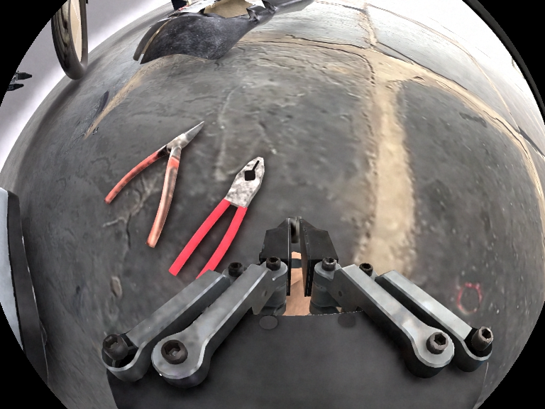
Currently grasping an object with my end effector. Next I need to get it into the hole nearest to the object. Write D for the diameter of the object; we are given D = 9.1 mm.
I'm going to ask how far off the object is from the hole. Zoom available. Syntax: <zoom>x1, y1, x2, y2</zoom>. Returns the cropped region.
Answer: <zoom>230, 190, 330, 290</zoom>
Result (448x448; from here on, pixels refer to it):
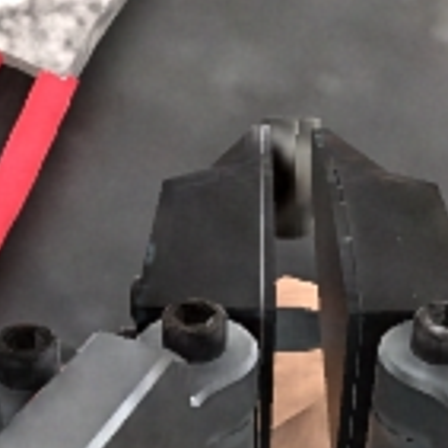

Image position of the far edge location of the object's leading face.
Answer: [288, 229]

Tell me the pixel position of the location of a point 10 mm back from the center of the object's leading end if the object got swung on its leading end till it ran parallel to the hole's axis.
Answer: [289, 170]

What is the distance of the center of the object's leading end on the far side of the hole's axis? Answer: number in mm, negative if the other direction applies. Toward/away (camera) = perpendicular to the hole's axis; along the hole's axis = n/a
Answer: -2.6

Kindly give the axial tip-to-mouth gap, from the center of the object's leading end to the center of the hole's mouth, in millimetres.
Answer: 16.9 mm

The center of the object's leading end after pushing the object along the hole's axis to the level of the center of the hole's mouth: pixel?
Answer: [285, 334]

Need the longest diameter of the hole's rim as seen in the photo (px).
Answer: 91 px

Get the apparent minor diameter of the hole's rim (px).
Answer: 37 px

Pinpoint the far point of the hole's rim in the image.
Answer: [290, 310]

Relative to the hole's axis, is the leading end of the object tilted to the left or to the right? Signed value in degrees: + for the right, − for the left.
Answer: 0.4

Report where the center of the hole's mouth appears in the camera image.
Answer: [289, 328]

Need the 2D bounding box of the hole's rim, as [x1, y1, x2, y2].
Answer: [244, 310, 335, 347]

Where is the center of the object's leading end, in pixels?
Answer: [288, 233]

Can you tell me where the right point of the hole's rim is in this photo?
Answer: [335, 328]

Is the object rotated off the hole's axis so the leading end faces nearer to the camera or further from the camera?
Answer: nearer

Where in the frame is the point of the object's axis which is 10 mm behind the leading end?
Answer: [288, 168]
